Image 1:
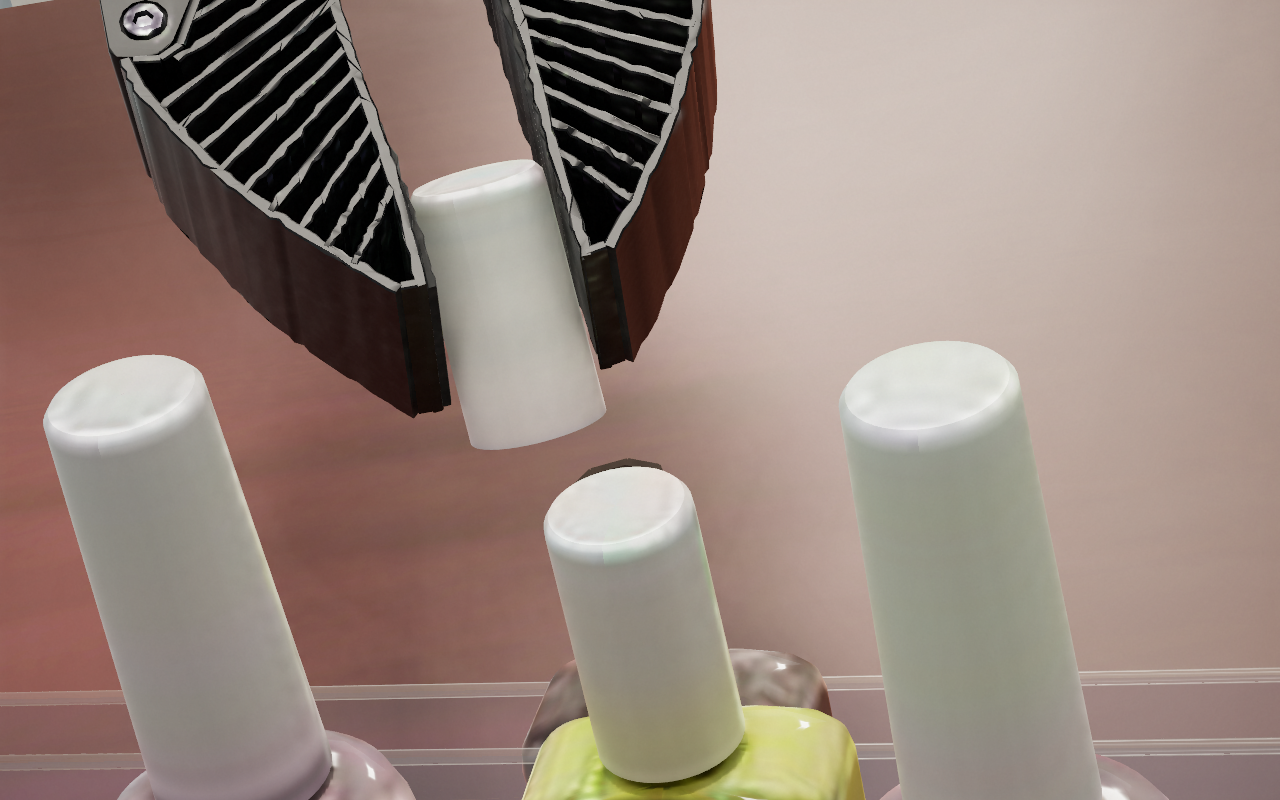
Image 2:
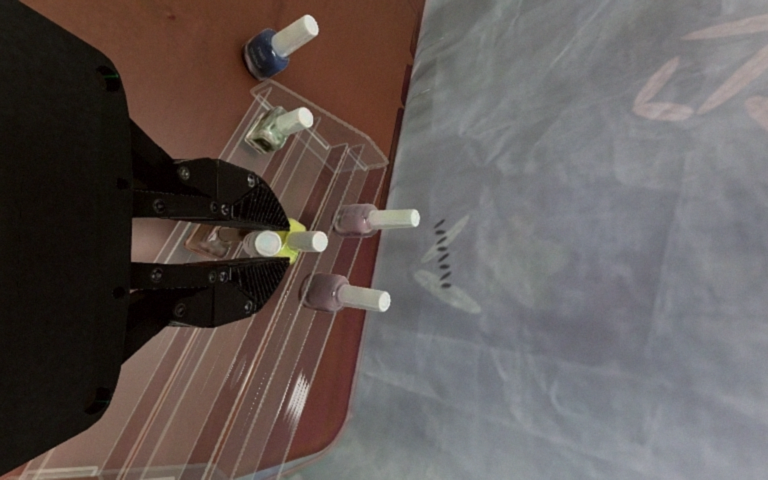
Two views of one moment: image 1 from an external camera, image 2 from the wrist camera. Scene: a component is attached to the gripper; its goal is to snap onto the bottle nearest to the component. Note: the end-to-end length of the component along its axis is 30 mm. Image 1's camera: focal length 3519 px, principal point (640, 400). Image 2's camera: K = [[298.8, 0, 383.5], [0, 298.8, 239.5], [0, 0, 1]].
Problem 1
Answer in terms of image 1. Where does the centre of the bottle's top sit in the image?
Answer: (617, 486)

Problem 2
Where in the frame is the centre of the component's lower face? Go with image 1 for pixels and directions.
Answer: (538, 426)

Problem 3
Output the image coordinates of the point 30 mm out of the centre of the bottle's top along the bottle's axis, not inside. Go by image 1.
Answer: (564, 267)

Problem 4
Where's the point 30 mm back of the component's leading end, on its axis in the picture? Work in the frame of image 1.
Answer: (474, 177)

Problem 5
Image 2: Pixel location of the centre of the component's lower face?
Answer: (255, 244)

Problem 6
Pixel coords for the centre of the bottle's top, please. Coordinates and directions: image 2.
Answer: (245, 233)

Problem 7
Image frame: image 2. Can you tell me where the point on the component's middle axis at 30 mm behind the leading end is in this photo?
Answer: (268, 243)

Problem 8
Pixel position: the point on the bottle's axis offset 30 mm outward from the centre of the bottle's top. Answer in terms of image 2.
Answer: (270, 232)

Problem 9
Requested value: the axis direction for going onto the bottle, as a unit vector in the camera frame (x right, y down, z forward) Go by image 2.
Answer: [-0.80, 0.00, 0.60]

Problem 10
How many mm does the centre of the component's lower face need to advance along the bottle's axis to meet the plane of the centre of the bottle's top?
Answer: 11.5 mm

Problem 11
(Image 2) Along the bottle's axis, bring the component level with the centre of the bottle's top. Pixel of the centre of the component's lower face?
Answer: (246, 243)

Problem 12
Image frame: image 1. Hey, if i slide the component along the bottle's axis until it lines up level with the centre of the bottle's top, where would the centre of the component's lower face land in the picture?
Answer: (559, 508)

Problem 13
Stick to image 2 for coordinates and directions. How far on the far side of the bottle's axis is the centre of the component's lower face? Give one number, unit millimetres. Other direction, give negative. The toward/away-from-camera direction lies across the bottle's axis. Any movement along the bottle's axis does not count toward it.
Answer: 0.8

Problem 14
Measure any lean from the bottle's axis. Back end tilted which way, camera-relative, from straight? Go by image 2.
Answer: Toward the camera.

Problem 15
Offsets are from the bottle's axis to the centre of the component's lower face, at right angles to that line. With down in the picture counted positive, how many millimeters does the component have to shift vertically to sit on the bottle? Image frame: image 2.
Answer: -7.4 mm

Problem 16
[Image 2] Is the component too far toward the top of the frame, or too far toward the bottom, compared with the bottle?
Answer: Too far toward the bottom

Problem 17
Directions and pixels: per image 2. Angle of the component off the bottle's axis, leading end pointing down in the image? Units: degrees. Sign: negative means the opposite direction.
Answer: 1.2
